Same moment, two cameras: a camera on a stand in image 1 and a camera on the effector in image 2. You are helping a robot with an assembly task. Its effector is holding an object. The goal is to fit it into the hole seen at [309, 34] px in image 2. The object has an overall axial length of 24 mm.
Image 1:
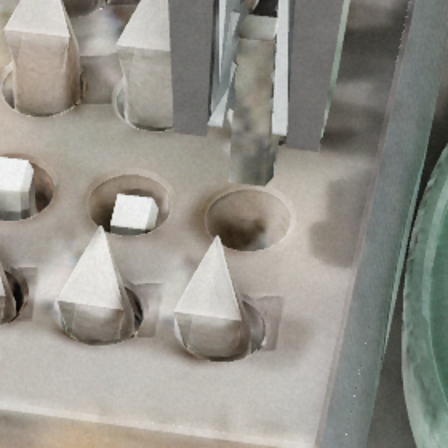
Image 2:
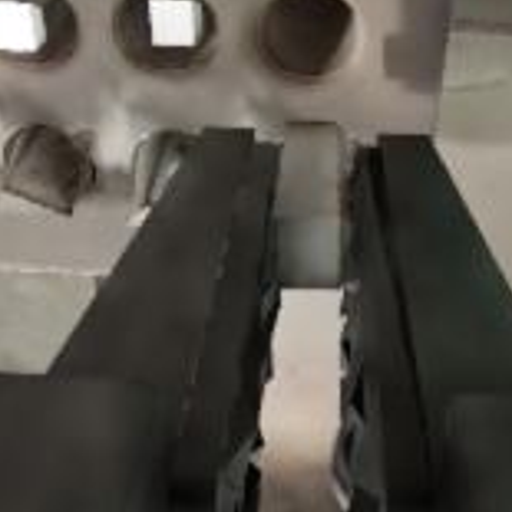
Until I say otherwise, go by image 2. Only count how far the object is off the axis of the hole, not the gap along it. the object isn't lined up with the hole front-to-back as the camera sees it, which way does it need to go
forward, toward the camera
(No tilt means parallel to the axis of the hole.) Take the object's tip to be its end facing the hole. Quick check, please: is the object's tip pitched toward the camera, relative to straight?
No
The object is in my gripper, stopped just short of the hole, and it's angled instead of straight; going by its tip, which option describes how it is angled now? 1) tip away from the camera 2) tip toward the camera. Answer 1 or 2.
1
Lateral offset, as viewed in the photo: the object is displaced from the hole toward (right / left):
Right
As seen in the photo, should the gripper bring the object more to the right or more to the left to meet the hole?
It should bring it more to the left.
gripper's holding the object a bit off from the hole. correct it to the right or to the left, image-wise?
to the left
